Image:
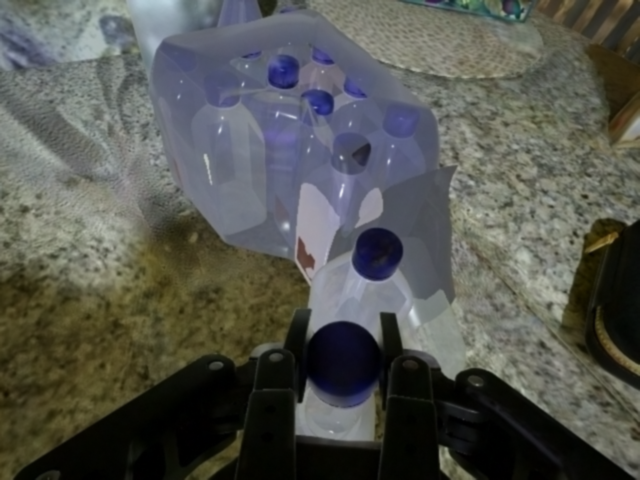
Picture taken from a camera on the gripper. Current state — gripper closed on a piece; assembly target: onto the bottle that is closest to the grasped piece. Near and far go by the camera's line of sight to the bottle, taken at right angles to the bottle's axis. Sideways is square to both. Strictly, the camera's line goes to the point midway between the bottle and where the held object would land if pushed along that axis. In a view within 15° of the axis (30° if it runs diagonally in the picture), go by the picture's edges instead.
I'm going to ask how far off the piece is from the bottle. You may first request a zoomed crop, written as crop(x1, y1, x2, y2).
crop(270, 330, 420, 480)
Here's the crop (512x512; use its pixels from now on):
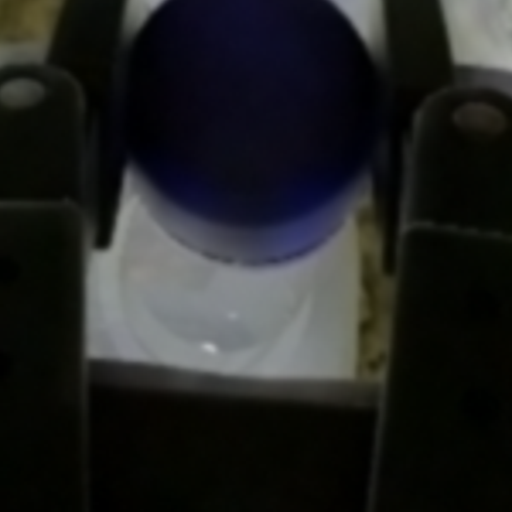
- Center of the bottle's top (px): [222, 245]
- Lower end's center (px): [249, 141]
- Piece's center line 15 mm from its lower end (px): [247, 97]
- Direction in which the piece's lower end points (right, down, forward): [0.06, 0.62, 0.78]
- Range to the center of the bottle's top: 18.8 cm
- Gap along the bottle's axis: 22.7 mm
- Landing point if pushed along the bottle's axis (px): [223, 193]

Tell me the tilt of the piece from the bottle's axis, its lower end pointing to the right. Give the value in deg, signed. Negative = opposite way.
8.8

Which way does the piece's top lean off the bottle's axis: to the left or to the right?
Left

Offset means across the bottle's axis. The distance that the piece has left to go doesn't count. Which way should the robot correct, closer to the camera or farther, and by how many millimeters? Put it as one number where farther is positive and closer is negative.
-6.2 mm

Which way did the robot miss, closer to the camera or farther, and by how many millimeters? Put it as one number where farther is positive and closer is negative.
+6.2 mm
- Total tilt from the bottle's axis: 9.5°
